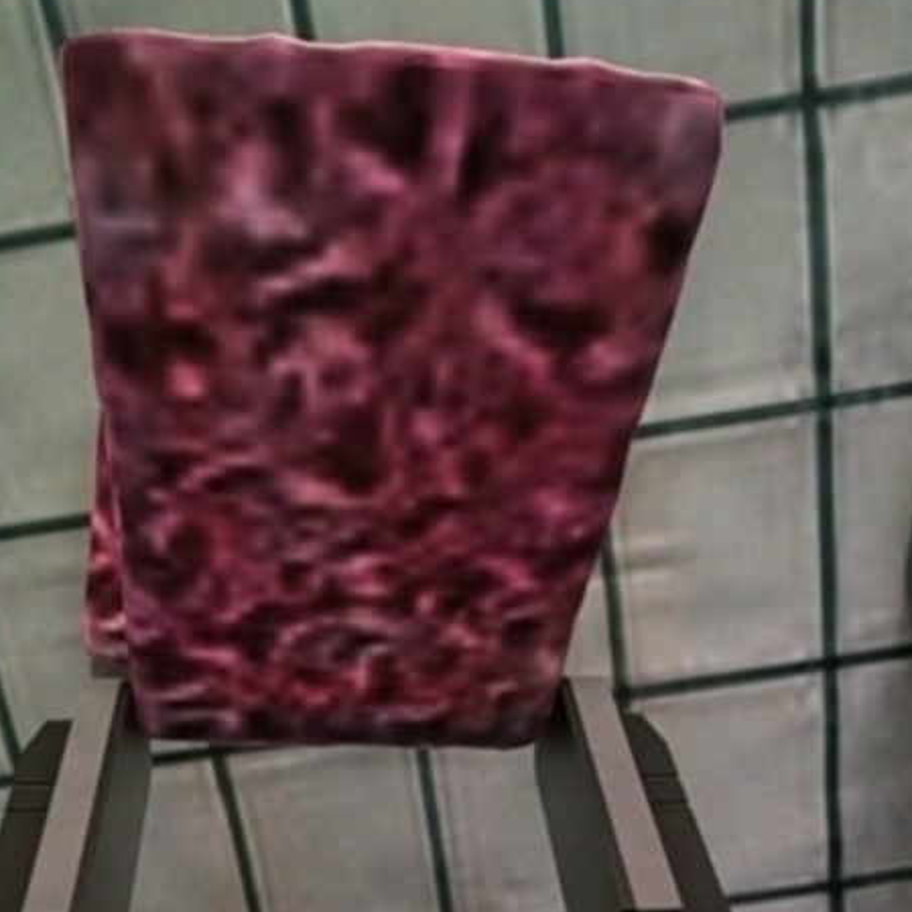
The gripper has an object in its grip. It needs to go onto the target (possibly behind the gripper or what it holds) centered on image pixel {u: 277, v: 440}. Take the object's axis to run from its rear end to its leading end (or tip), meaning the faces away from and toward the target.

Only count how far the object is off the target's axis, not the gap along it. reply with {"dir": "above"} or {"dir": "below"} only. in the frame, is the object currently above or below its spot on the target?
{"dir": "above"}
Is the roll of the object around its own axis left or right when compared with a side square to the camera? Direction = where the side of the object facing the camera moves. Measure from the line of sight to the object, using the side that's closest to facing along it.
right
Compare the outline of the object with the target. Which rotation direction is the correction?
Clockwise
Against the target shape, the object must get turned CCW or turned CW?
CW
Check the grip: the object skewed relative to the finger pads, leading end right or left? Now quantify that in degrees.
0°
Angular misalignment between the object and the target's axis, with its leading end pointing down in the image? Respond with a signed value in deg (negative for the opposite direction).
-25
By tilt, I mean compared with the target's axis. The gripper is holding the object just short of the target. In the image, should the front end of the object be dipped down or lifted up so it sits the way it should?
down
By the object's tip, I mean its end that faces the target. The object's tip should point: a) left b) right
b
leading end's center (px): [365, 475]
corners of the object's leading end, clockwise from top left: [61, 16], [739, 62], [533, 729], [142, 719]
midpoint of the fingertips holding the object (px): [344, 728]
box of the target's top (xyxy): [75, 115, 512, 714]
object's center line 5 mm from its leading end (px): [367, 499]
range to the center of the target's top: 15.2 cm
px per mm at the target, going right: 6.0
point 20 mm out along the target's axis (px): [266, 458]
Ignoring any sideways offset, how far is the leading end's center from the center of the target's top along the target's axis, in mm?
Unclear from nearly end-on: probably 39 to 55 mm. A look from the side would settle it.
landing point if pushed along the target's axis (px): [362, 429]
